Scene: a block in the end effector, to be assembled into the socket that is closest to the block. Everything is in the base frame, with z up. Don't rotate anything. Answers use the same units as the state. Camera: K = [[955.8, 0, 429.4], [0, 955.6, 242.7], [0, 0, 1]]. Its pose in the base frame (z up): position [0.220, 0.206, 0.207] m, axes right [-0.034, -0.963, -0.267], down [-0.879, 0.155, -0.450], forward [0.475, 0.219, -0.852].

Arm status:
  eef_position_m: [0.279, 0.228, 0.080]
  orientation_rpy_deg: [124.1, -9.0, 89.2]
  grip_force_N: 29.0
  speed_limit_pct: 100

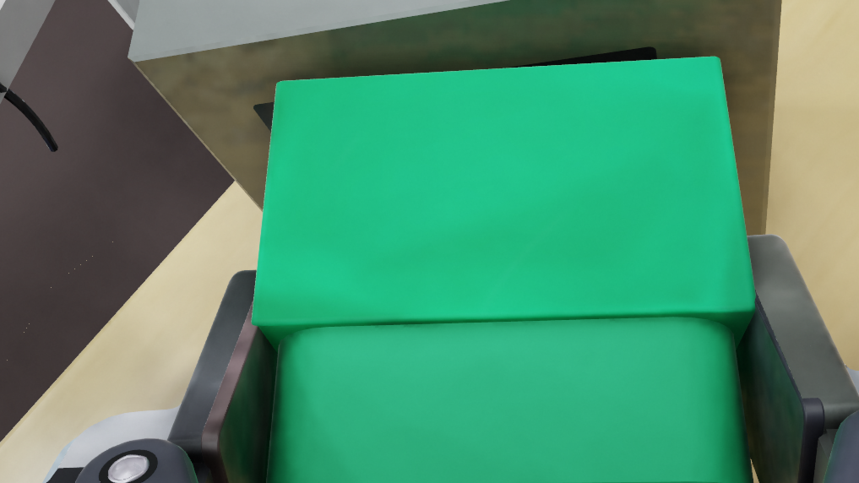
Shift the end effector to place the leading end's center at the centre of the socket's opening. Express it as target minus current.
[0.007, 0.007, -0.010]
